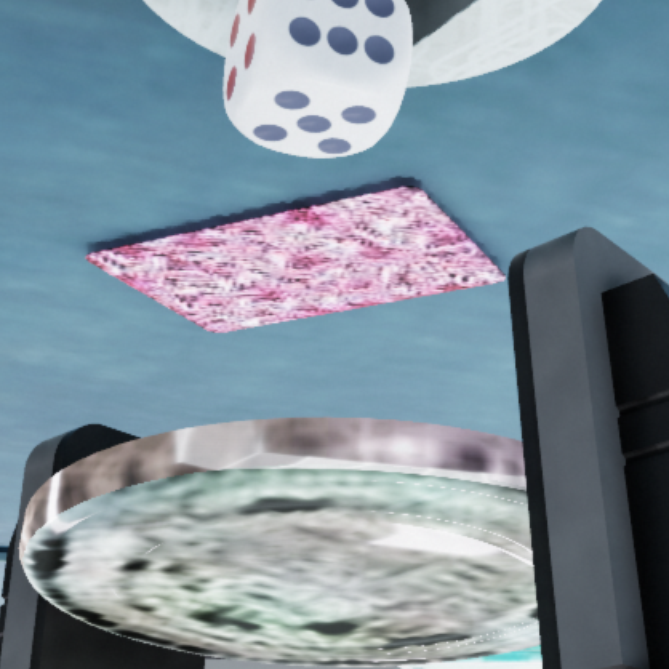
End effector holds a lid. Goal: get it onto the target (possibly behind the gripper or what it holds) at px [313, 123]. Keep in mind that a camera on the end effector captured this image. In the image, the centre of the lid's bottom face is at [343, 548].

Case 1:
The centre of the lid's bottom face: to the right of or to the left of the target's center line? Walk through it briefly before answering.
Leading end at [343, 548], target at [313, 123]
Gap along the axis ≈ 46.8 mm
Pushed straight on, it lands at [352, 131]
Its miss has a component of 39.6 px to the right
Scale that way ≈ 8.98 px/mm
Offset = 39.6 / 8.98 = 4.4 mm
Final answer: right
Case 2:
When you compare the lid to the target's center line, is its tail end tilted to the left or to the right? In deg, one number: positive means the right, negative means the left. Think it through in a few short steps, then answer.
Leading end at [343, 548]
10 mm back along its center line: [339, 651]
If it were straight, that would be at [341, 655]
The difference has a component of 2.1 px to the left
At about 10.69 px/mm, that's 2.1 / 10.69 = 0.2 mm
Its tail end leans asin(0.2 / 10) = 1° that way, so its leading end points to the right
Final answer: -1
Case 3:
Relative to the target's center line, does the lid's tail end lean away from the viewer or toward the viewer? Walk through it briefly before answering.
If it were straight, the lid would be seen about 79° from end-on
It's seen about 70° from end-on
Its tail end leans 79 - 70 = 9° toward the viewer, so its leading end points away from the viewer
Final answer: toward
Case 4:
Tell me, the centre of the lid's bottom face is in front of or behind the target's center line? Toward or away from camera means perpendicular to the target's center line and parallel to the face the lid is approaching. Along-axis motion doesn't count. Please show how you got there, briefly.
Leading end at [343, 548], target at [313, 123]
Gap along the axis ≈ 46.8 mm
Pushed straight on, it lands at [352, 131]
Its miss has a component of 5.9 px away from the viewer
Scale that way ≈ 4.48 px/mm
Offset = 5.9 / 4.48 = 1.3 mm
Final answer: behind
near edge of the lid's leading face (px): [354, 417]
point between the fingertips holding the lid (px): [335, 393]
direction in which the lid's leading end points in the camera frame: [-0.01, -0.84, 0.53]
